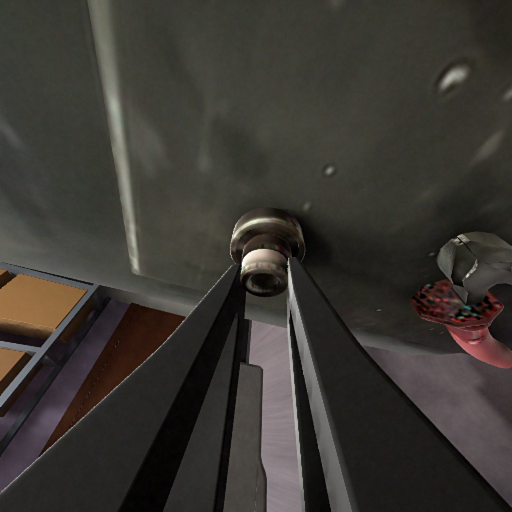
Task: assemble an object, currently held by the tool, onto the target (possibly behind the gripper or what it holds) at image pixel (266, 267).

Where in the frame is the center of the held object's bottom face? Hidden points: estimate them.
[265, 264]
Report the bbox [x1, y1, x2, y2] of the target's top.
[241, 248, 292, 283]
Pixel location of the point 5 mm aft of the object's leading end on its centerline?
[264, 275]
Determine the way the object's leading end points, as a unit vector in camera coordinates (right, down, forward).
[0.07, -0.70, 0.71]
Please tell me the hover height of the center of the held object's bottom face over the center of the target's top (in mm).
1
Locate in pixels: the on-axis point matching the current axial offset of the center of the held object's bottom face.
[266, 269]
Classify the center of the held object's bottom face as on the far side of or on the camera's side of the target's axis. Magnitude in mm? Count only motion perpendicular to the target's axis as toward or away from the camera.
3 mm to the camera's side
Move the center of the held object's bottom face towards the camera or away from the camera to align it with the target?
Away
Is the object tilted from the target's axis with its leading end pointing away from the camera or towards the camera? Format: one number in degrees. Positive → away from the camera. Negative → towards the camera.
0
